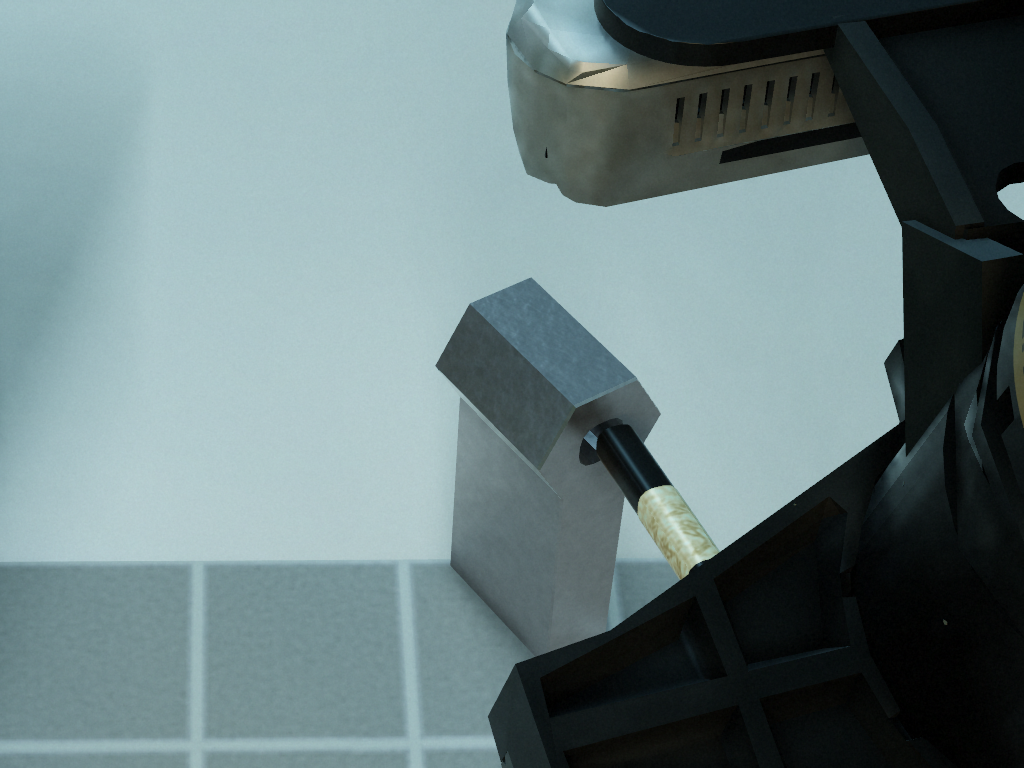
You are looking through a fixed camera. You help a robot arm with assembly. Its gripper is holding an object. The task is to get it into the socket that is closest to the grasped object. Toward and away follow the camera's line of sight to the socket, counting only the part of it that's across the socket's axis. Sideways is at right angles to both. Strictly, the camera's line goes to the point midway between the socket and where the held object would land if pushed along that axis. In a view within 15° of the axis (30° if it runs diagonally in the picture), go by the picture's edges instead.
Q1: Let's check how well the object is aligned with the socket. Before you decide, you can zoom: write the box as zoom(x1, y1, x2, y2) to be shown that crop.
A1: zoom(520, 360, 720, 560)
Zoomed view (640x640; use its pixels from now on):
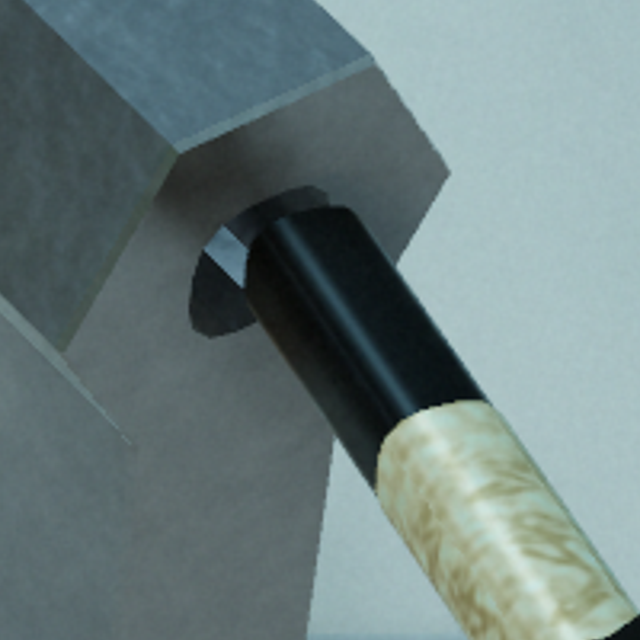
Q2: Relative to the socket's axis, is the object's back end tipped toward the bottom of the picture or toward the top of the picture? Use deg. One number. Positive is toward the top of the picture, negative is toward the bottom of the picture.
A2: -8
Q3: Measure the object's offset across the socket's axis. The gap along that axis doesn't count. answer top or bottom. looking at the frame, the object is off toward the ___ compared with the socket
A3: top
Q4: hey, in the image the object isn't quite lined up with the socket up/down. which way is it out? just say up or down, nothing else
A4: up
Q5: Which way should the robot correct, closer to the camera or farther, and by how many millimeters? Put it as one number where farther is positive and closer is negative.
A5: +2.1 mm
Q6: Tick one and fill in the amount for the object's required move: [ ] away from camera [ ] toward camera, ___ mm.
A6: Away from camera, 2.1 mm
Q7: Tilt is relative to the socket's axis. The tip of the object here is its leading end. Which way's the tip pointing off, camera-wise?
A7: Away from the camera.
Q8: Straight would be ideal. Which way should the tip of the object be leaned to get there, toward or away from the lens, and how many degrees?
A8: Toward the lens, 14°
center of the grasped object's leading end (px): (300, 254)
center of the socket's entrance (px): (260, 261)
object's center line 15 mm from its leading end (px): (410, 415)
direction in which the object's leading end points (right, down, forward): [-0.37, -0.56, 0.74]
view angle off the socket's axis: 57 deg
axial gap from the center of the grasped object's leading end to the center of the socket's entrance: 2.9 mm
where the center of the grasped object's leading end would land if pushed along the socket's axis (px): (268, 223)
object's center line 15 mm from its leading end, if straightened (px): (468, 418)
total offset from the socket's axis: 2.8 mm
